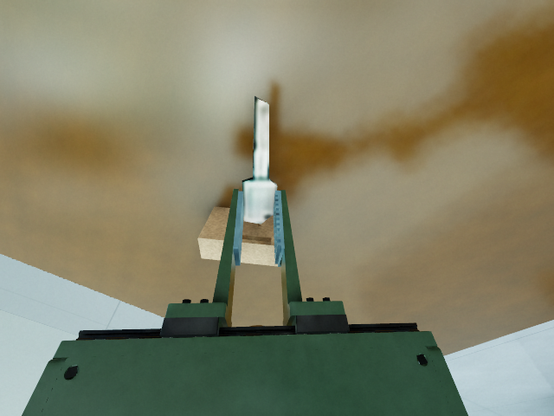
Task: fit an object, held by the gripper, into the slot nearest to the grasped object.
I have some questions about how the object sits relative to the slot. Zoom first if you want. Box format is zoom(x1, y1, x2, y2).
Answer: zoom(170, 110, 330, 270)
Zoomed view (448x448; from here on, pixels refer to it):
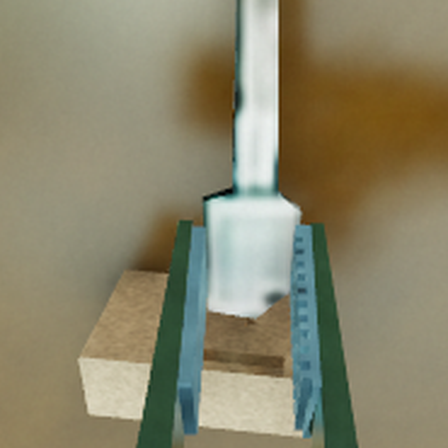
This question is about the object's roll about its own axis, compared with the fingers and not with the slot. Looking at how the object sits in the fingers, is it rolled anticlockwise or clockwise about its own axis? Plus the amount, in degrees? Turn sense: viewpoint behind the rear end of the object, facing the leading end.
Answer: anticlockwise, 6°
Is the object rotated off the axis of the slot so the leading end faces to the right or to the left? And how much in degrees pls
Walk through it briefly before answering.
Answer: Leading end at (248, 315)
50 mm back along its center line: (250, 154)
If it were straight, that would be at (251, 154)
The difference has a component of 0.9 px to the left
At about 4.21 px/mm, that's 0.9 / 4.21 = 0.2 mm
Its rear end leans asin(0.2 / 50) = 0° that way
=> 0°
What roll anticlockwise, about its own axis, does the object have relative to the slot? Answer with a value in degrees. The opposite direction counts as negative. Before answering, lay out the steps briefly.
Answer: Across its leading end, its midline runs from (237, 316) to (260, 315)
Matched to the slot, that would run from (237, 314) to (260, 316)
So it's rolled about 13° anticlockwise
=> 13
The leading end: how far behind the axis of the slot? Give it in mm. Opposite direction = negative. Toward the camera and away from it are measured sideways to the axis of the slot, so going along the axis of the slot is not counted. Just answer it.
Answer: -0.2
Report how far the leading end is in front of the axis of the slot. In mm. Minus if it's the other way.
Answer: 0.2
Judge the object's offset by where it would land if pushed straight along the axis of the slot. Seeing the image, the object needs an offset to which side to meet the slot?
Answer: The left
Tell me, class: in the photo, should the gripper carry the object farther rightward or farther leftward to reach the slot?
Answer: It should carry it farther leftward.
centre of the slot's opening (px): (241, 358)
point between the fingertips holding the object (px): (251, 255)
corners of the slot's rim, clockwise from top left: (200, 348), (285, 357), (283, 368), (196, 359)
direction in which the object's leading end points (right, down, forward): [-0.06, 0.81, 0.59]
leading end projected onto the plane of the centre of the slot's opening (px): (248, 359)
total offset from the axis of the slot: 2.0 mm
